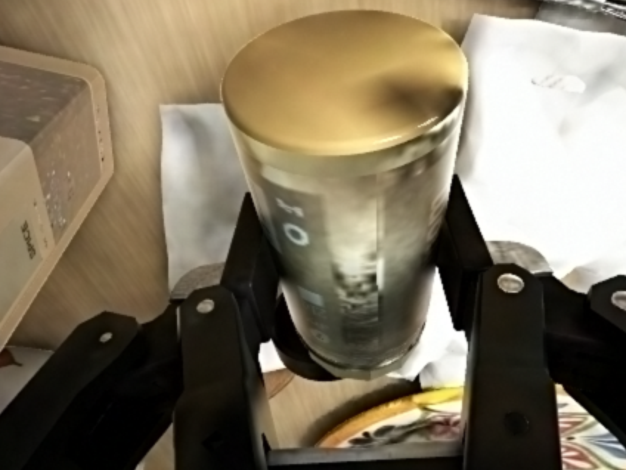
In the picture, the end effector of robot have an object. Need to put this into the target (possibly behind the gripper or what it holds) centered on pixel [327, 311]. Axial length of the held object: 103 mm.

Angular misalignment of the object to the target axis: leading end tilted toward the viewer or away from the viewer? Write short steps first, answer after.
Leading end at (360, 322)
50 mm back along its center line: (354, 238)
If it were straight, that would be at (341, 213)
The difference has a component of 23.3 px toward the viewer
At about 2.05 px/mm, that's 23.3 / 2.05 = 11.4 mm
Its back end leans asin(11.4 / 50) = 13° that way, so its leading end points away from the viewer
=> away
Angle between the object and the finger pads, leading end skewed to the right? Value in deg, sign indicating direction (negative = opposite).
-1
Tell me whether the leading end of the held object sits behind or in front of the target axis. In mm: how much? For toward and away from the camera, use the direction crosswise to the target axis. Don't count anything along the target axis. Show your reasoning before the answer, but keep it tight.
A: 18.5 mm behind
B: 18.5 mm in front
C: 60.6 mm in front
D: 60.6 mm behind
Leading end at (360, 322), target at (327, 311)
Gap along the axis ≈ 10.7 mm
Pushed straight in, it lands at (364, 340)
Its miss has a component of 35.5 px toward the viewer
Scale that way ≈ 1.92 px/mm
Offset = 35.5 / 1.92 = 18.5 mm
=> B
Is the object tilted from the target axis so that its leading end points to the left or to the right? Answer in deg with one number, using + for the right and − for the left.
-2
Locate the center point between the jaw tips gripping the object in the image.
(352, 205)
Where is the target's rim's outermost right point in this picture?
(381, 299)
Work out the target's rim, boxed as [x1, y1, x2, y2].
[273, 273, 381, 357]
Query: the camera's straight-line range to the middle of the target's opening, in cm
18.7 cm
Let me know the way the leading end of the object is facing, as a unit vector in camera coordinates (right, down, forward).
[0.08, 0.62, 0.78]
